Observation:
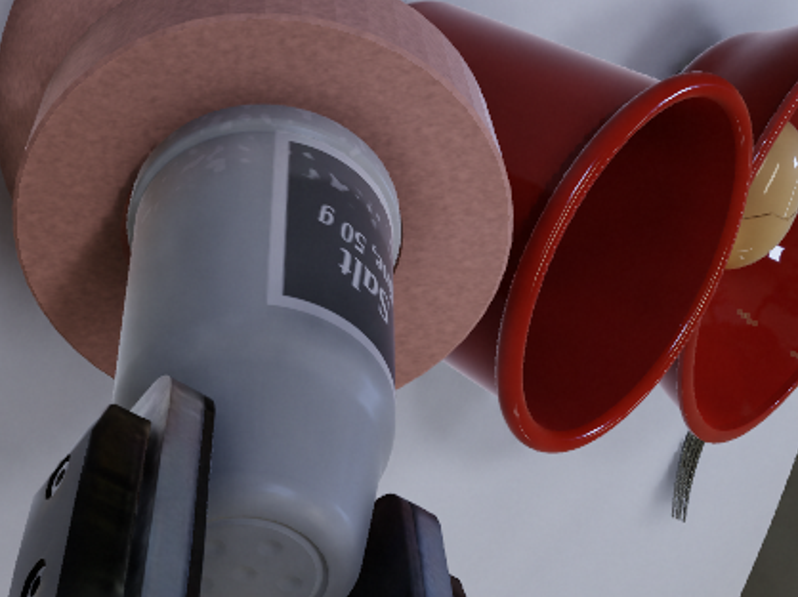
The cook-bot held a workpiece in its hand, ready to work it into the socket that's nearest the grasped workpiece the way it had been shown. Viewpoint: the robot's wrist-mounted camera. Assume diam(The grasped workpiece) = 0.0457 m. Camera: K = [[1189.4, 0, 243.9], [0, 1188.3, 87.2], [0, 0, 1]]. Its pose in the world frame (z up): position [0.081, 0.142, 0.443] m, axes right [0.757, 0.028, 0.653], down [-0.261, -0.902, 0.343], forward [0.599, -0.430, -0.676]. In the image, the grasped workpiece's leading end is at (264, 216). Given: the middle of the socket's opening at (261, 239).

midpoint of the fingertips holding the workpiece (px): (257, 482)
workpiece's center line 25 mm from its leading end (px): (259, 312)
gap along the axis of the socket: 0.16 cm
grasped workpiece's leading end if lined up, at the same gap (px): (261, 244)
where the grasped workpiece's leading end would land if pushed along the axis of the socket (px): (264, 210)
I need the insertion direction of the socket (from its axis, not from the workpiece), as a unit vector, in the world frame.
[0.67, 0.07, -0.74]
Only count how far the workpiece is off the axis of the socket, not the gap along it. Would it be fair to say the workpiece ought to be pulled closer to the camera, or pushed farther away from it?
pushed
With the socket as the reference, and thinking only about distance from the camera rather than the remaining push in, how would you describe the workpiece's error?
Closer to the camera than the target
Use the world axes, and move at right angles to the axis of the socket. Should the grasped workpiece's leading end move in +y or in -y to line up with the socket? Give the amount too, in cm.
0.61 cm -y
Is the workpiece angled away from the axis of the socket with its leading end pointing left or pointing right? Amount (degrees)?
1.4 degrees right
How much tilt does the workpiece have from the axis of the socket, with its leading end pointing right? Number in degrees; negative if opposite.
1.4
